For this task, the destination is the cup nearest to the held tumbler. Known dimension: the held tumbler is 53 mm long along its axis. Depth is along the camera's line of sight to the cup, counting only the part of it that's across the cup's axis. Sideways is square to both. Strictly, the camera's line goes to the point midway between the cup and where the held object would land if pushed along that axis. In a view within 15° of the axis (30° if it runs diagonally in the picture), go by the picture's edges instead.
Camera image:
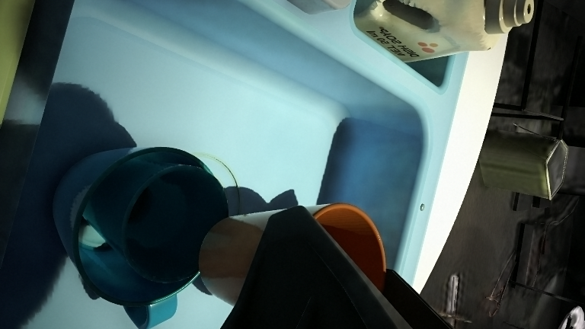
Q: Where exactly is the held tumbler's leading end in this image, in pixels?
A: [233, 257]
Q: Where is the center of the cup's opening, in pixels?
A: [180, 224]
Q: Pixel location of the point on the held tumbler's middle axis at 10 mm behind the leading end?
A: [250, 260]
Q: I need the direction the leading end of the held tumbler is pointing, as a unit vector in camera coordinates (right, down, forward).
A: [-0.67, 0.05, 0.74]
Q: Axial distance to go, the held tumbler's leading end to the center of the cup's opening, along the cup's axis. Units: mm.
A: 6.4 mm
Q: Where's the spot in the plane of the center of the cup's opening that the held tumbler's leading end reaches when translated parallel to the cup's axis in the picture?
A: [223, 252]
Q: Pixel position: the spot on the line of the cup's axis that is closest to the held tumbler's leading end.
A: [191, 229]
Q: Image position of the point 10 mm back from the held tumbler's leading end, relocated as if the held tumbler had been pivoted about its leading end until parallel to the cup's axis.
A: [251, 266]
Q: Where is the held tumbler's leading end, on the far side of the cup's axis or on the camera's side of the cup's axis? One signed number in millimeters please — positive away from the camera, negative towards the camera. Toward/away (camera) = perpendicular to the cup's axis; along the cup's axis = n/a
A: 23.0
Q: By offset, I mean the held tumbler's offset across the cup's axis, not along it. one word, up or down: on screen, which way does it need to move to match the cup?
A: up
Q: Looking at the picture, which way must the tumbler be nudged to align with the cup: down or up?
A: Up
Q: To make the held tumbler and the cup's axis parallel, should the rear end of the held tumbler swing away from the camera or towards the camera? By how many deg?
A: 9° away
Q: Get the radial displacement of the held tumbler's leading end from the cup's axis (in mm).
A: 23.1
